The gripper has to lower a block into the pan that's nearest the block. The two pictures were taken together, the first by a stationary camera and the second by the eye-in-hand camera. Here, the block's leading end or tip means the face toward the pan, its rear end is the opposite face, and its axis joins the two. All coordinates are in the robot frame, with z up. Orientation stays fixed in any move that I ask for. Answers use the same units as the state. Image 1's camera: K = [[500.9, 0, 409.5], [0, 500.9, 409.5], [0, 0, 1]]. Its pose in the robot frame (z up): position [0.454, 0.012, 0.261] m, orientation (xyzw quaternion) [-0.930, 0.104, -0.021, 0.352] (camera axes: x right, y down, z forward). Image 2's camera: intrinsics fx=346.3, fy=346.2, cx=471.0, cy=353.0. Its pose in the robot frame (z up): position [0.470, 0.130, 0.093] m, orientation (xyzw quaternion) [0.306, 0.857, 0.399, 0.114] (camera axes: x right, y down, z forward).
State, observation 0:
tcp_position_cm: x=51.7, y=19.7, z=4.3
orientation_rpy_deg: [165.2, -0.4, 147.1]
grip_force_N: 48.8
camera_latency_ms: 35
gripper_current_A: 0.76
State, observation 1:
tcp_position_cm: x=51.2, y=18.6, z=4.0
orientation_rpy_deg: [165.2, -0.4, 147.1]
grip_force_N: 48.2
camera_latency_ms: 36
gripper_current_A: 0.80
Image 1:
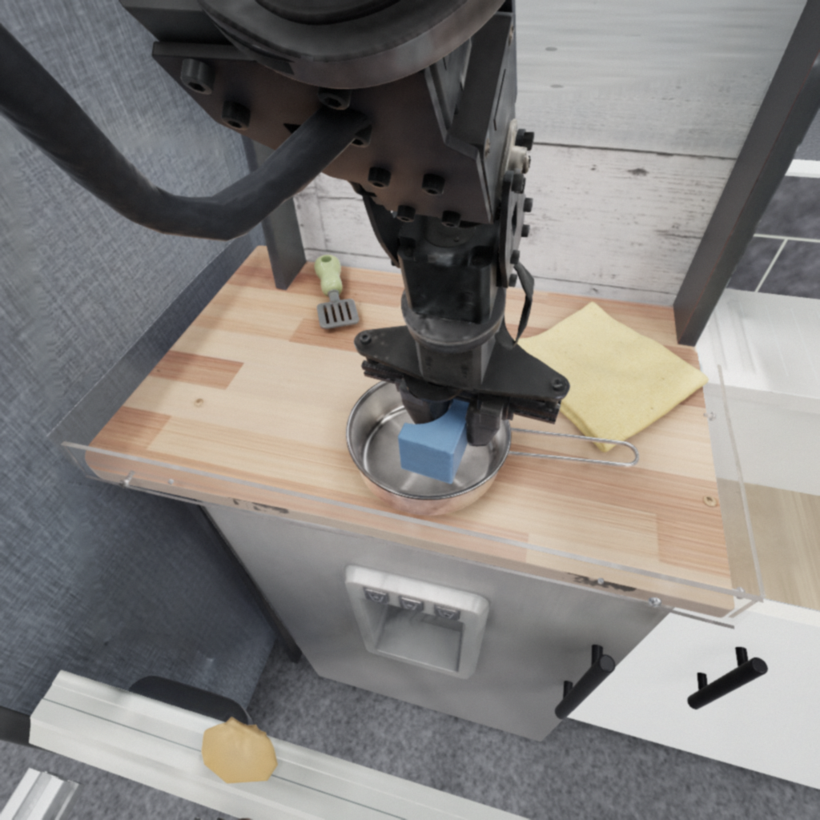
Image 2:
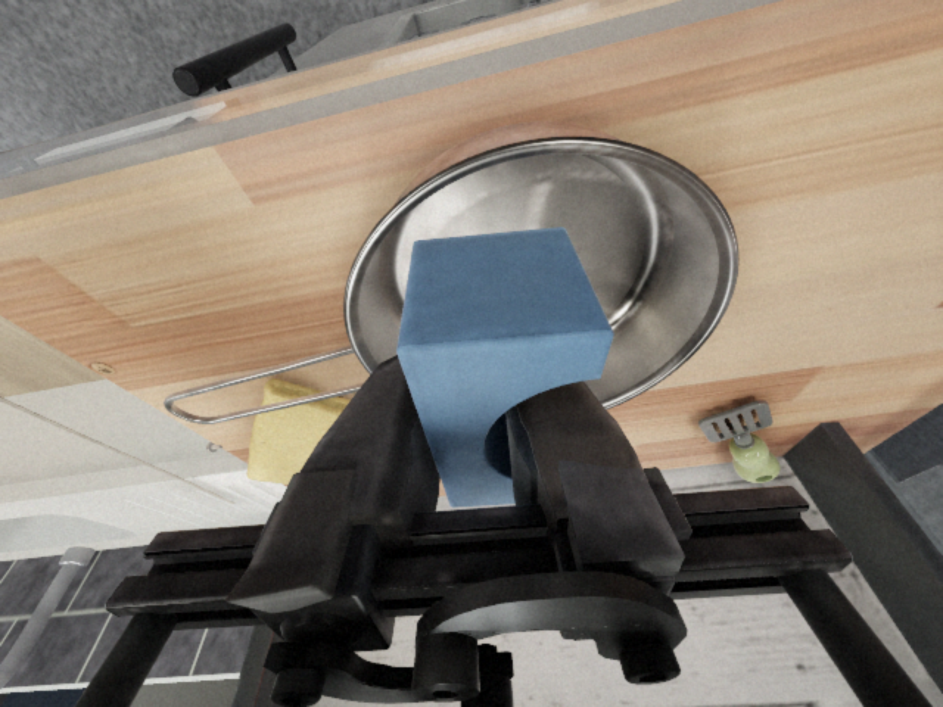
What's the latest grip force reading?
48.2 N
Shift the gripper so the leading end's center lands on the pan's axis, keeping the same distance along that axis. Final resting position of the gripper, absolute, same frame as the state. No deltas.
x=50.5, y=19.6, z=4.0
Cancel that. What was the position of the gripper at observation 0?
x=51.7, y=19.7, z=4.3
